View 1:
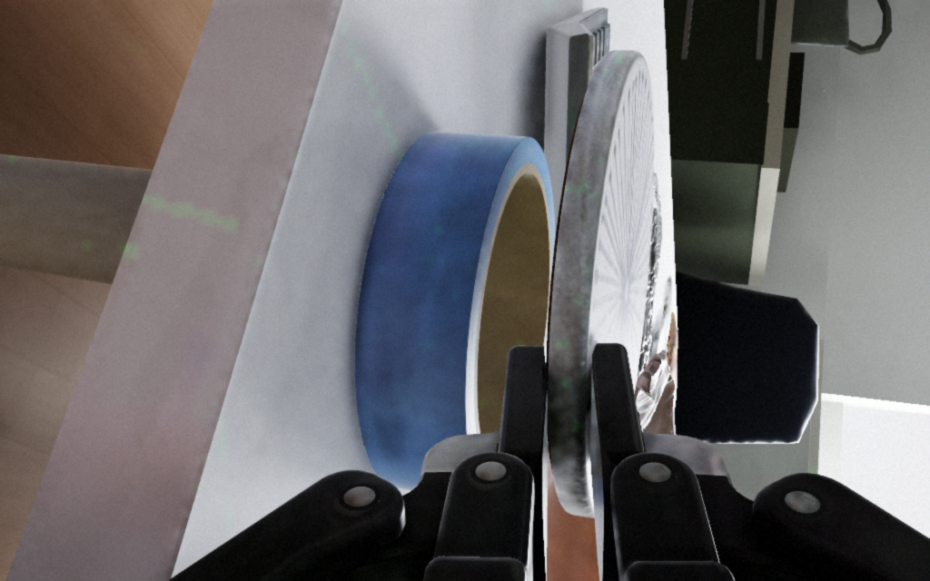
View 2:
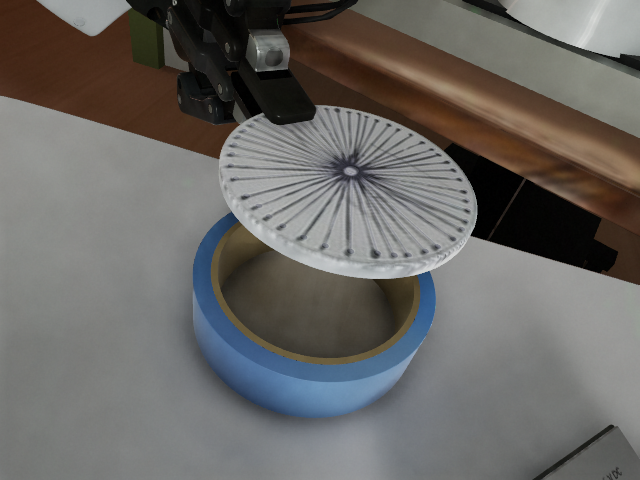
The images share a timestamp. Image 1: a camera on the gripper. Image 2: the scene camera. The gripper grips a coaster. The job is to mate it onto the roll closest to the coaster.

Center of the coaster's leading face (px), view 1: [592, 283]
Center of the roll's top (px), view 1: [518, 320]
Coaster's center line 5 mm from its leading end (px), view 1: [614, 285]
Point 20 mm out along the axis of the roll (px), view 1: [593, 328]
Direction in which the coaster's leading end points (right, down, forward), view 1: [-0.95, -0.09, 0.29]
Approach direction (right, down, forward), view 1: [-0.95, -0.10, 0.28]
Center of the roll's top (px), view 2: [318, 271]
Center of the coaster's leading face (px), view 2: [347, 185]
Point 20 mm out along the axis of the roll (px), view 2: [328, 235]
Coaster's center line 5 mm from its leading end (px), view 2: [350, 175]
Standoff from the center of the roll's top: 22.6 mm
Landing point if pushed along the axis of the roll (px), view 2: [336, 225]
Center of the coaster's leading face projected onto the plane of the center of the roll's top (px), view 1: [497, 274]
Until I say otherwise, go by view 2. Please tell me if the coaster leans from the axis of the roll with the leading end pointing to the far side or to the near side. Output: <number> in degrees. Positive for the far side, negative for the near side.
-1
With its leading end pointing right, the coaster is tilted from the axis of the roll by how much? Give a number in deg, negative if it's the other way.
0
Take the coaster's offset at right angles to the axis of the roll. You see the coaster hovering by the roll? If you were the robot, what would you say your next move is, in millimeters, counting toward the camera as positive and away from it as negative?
+29.2 mm
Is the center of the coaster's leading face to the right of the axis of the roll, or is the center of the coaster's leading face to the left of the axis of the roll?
Right
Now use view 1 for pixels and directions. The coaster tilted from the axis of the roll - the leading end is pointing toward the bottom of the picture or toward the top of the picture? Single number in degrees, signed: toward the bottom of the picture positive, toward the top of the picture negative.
0
